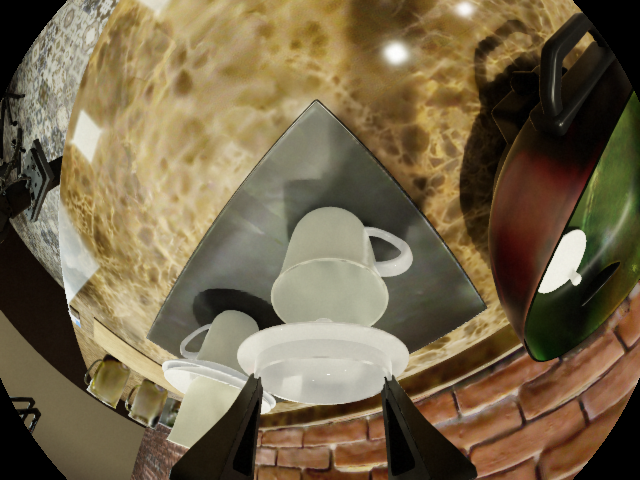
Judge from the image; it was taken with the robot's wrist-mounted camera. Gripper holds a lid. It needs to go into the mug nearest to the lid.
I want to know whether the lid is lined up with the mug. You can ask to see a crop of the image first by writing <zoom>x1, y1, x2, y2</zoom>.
<zoom>210, 200, 450, 440</zoom>
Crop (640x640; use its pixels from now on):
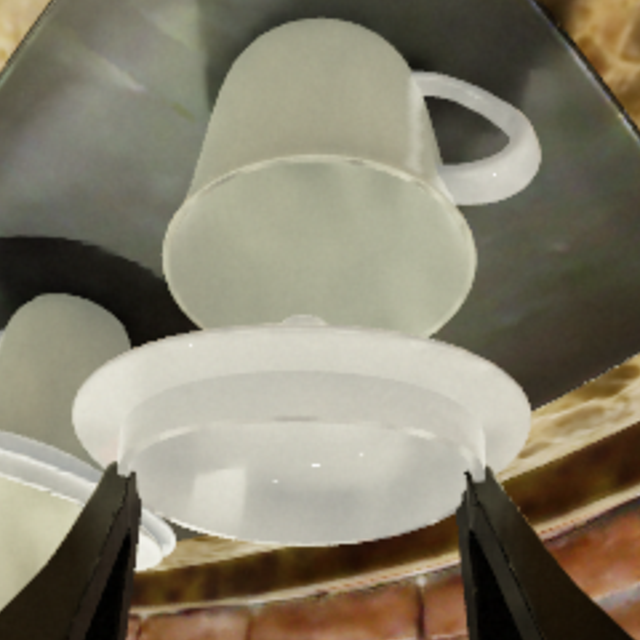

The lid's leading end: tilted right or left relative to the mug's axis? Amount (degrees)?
1° left

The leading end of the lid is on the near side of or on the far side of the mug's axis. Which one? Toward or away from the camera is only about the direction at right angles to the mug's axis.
Near side

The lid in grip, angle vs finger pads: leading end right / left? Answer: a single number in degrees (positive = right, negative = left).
1

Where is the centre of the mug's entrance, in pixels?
(318, 280)

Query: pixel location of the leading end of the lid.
(303, 323)

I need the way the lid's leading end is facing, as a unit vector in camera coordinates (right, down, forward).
[0.02, -0.56, 0.83]

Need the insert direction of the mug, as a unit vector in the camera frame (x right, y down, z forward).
[0.04, -0.55, 0.83]

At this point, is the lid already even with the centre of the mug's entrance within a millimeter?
No

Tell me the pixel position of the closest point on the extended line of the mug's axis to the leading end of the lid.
(317, 337)

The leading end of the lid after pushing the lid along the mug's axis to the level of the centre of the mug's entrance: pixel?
(305, 265)
